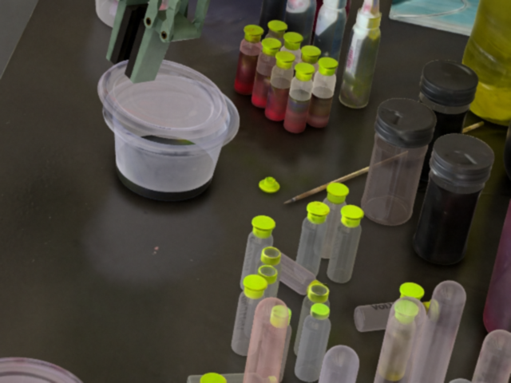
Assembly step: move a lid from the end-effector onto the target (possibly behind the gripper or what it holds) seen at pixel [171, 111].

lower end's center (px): [162, 100]
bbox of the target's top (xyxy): [104, 74, 239, 150]
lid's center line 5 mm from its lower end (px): [164, 95]
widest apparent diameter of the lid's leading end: 133 px
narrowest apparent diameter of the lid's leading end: 72 px
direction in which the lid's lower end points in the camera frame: [-0.24, 0.78, 0.58]
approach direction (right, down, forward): [-0.14, 0.80, 0.58]
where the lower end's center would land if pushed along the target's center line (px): [161, 109]
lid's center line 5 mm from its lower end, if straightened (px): [163, 94]
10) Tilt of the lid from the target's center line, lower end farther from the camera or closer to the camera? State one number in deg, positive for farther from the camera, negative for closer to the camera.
0
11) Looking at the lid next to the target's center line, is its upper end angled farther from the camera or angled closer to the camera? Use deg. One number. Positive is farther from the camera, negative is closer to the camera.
0
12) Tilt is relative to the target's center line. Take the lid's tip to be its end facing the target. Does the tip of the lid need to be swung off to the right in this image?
Yes.
